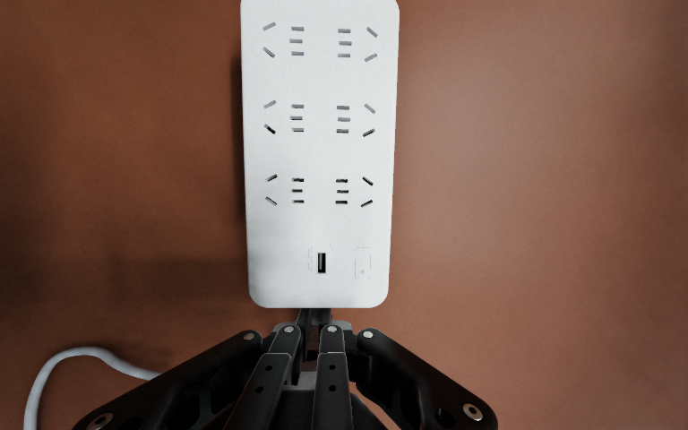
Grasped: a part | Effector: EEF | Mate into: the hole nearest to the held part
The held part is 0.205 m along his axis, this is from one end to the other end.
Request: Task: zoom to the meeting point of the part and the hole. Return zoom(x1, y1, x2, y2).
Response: zoom(250, 250, 370, 370)
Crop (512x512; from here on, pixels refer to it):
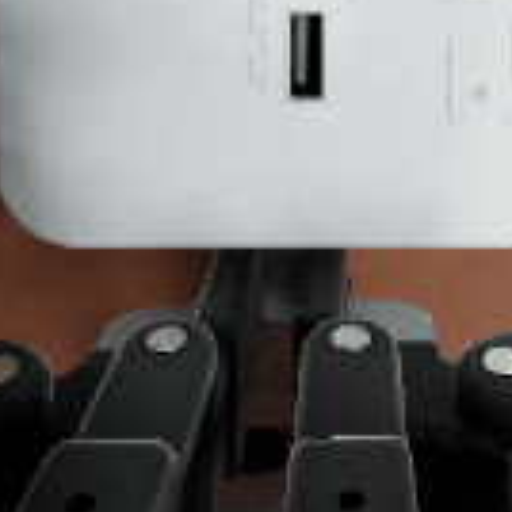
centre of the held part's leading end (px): (286, 307)
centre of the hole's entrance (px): (255, 449)
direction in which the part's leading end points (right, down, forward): [-0.02, 0.99, 0.11]
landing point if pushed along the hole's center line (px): (283, 427)
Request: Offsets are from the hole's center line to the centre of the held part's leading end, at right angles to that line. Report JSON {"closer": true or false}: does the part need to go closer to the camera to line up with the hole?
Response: {"closer": true}
